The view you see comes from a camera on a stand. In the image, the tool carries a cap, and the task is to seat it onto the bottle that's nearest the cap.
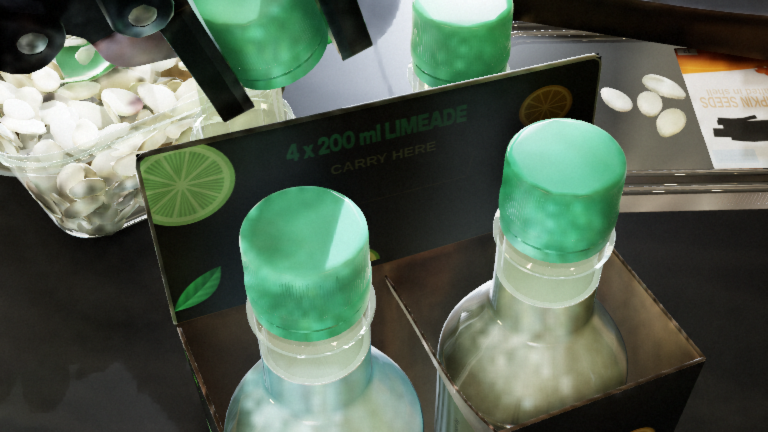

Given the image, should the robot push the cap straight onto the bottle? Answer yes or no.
No. Tilt the cap's rear end 14° right and 10° to the far side, pivoting on its leading end. Shift the cap 9.3 mm left and 5.1 mm to the far side. Then guide it straight on.
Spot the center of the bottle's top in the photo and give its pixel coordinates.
(235, 71)
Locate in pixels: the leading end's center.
(274, 45)
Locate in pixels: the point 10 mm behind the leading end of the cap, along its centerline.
(259, 15)
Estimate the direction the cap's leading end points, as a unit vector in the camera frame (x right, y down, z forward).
[0.22, 0.50, 0.84]
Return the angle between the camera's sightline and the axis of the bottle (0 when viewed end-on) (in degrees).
52°
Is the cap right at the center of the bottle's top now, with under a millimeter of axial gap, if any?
No
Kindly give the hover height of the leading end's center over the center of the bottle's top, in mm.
9.7 mm
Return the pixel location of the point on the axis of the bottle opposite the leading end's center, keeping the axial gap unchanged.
(230, 36)
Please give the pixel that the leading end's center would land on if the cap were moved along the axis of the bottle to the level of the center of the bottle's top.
(278, 80)
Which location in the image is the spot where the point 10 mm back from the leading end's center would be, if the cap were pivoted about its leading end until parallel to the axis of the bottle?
(270, 7)
